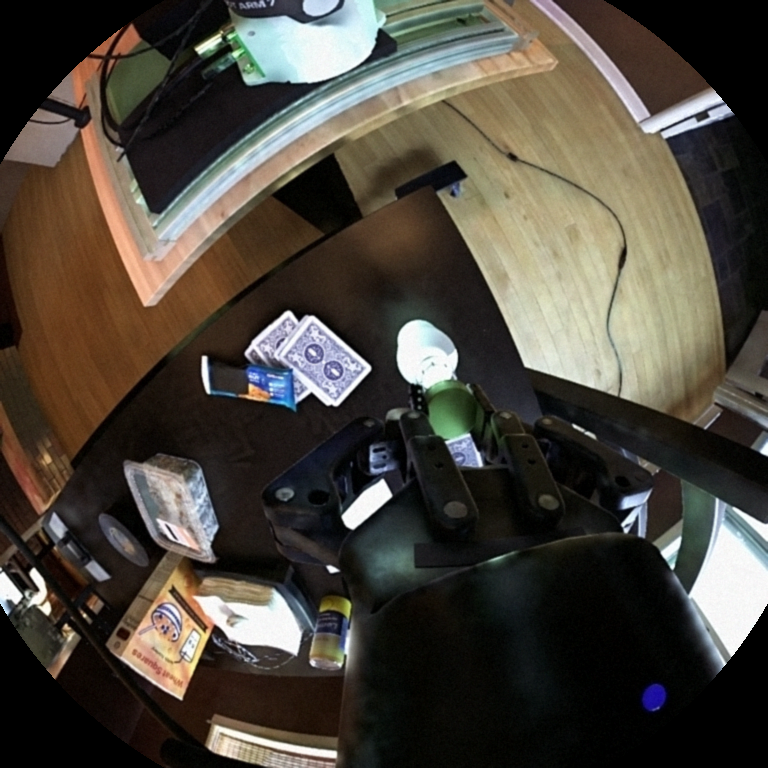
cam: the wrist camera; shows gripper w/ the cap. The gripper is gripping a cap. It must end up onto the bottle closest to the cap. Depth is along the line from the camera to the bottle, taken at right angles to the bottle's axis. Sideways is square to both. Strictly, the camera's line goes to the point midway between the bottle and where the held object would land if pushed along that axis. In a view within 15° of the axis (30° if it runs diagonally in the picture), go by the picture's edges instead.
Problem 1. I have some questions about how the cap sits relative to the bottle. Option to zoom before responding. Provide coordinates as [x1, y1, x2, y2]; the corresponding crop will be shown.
[400, 340, 500, 440]
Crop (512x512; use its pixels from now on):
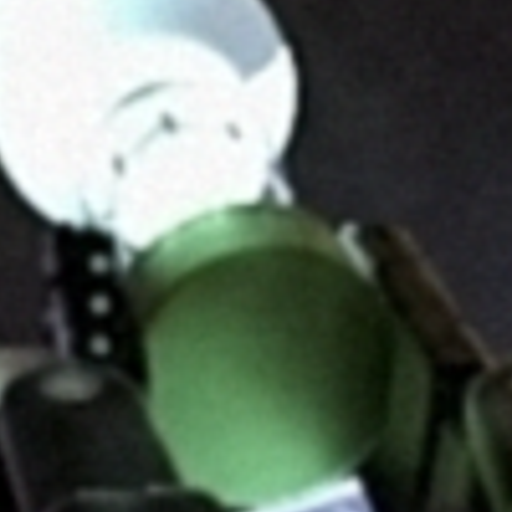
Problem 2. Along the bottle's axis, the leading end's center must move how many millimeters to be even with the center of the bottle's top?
24 mm
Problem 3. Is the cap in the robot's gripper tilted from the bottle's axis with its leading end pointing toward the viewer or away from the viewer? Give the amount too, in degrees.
0.2 degrees away
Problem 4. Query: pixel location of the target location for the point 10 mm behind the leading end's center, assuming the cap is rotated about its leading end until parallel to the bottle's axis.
(255, 361)
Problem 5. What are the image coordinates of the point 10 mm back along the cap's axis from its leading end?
(255, 361)
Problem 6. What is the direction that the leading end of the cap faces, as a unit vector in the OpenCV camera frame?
[0.03, -0.29, 0.96]
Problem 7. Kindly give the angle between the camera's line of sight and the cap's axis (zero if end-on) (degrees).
22.9
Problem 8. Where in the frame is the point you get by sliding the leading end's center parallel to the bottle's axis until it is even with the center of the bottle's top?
(207, 253)
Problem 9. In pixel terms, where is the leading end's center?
(239, 325)
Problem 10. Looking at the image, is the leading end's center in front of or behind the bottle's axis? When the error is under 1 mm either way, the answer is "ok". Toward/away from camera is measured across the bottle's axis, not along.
behind
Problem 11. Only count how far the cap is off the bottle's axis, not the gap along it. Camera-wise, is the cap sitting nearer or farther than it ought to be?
farther
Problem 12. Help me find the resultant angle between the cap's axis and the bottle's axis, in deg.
0.5
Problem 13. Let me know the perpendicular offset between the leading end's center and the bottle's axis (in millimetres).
4
